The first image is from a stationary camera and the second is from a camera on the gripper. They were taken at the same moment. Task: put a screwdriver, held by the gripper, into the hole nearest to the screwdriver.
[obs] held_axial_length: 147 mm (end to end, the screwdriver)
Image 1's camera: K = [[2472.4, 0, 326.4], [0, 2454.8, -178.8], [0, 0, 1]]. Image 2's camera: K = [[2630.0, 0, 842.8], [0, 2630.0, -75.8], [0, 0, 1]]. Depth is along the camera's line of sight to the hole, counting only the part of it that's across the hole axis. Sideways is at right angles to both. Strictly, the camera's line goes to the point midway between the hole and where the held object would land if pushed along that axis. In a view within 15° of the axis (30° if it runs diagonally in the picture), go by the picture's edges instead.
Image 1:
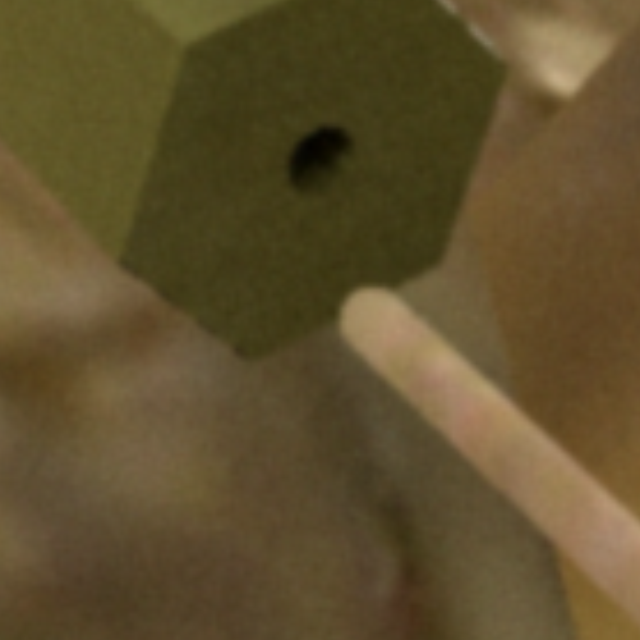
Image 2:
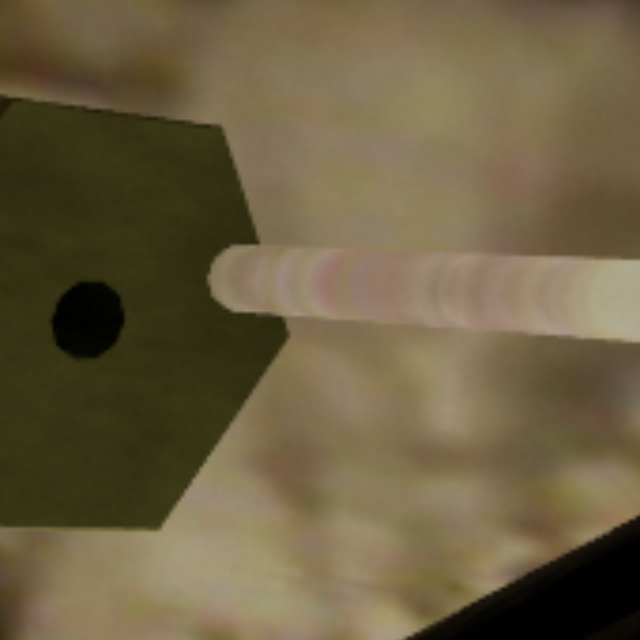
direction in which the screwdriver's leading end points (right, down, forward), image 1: [-0.56, -0.40, 0.73]
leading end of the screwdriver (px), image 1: (354, 302)
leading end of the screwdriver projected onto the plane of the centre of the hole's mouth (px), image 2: (152, 262)
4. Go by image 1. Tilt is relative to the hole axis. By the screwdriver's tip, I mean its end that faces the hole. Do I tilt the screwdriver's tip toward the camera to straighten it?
No.
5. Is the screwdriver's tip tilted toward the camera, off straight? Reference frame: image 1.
Yes.
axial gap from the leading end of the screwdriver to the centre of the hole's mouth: 8.6 mm
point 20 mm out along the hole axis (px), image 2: (266, 362)
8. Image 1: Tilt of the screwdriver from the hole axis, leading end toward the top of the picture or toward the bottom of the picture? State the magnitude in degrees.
0°
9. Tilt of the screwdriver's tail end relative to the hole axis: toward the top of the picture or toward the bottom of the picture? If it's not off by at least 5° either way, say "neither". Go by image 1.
neither
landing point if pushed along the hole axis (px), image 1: (281, 233)
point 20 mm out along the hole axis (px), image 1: (507, 323)
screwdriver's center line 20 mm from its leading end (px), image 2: (415, 288)
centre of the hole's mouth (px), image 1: (321, 160)
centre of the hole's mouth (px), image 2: (88, 320)
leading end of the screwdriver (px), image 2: (225, 277)
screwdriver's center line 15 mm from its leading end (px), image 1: (508, 448)
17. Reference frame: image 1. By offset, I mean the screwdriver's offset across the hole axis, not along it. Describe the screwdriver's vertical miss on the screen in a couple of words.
Too far down
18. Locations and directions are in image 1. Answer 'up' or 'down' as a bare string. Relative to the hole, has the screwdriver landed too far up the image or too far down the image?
down
